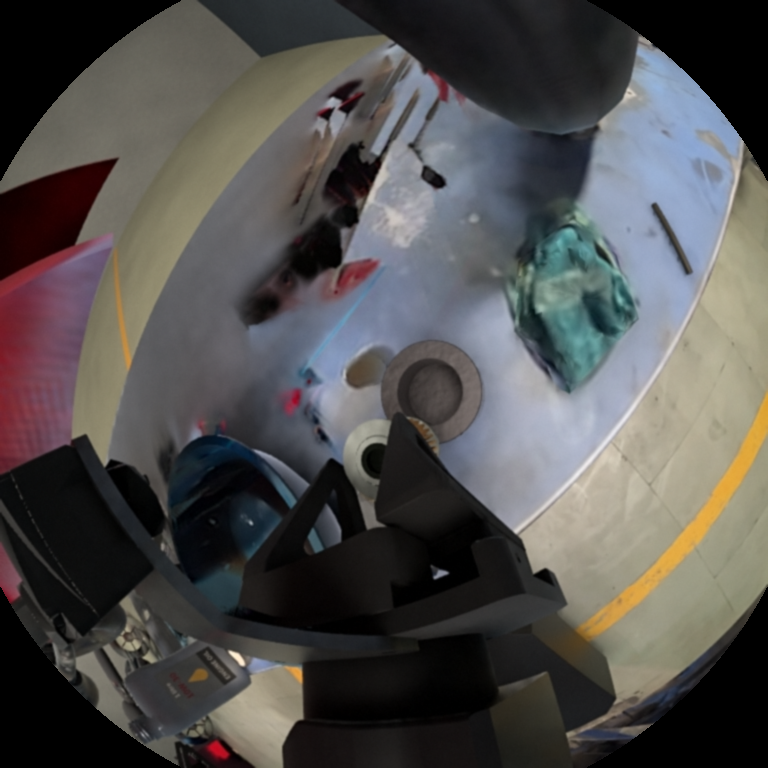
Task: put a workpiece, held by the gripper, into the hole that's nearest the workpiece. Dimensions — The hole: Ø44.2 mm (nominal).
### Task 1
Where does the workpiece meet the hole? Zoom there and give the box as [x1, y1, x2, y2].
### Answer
[230, 340, 480, 590]
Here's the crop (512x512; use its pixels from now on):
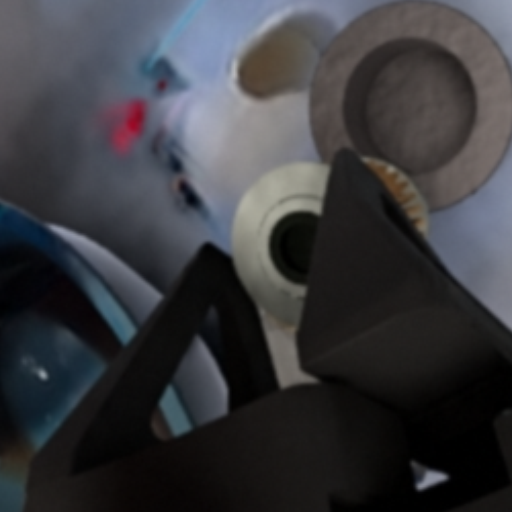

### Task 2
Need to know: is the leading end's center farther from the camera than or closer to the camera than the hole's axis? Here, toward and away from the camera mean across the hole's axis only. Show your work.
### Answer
Leading end at (364, 224), hole at (407, 106)
Gap along the axis ≈ 2.2 mm
Pushed straight in, it lands at (366, 223)
Its miss has a component of 54.8 px farther from the camera
Scale that way ≈ 3.01 px/mm
Offset = 54.8 / 3.01 = 18.2 mm
So: Farther

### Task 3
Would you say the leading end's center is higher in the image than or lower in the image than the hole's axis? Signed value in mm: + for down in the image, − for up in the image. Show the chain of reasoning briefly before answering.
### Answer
Leading end at (364, 224), hole at (407, 106)
Gap along the axis ≈ 2.2 mm
Pushed straight in, it lands at (366, 223)
Its miss has a component of 111.6 px down in the image
Scale that way ≈ 3.13 px/mm
Offset = 111.6 / 3.13 = 35.7 mm
So: 35.7

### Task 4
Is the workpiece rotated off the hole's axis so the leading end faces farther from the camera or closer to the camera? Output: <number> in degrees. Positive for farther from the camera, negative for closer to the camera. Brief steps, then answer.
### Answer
Leading end at (364, 224)
30 mm back along its center line: (331, 237)
If it were straight, that would be at (330, 237)
The difference has a component of 1.2 px closer to the camera
At about 3.38 px/mm, that's 1.2 / 3.38 = 0.4 mm
Its rear end leans asin(0.4 / 30) = 1° that way, so its leading end points farther from the camera
So: 1

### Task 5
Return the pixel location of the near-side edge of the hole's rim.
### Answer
(476, 95)

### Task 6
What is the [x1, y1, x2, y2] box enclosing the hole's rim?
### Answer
[342, 37, 476, 176]

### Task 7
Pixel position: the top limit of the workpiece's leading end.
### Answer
(356, 157)

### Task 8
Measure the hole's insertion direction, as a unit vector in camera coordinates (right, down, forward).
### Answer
[0.39, 0.08, 0.92]

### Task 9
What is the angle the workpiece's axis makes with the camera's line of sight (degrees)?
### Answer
19

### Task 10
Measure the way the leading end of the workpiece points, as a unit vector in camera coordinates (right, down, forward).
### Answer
[0.38, 0.08, 0.92]

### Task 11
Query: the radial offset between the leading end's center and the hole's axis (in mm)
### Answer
40.1
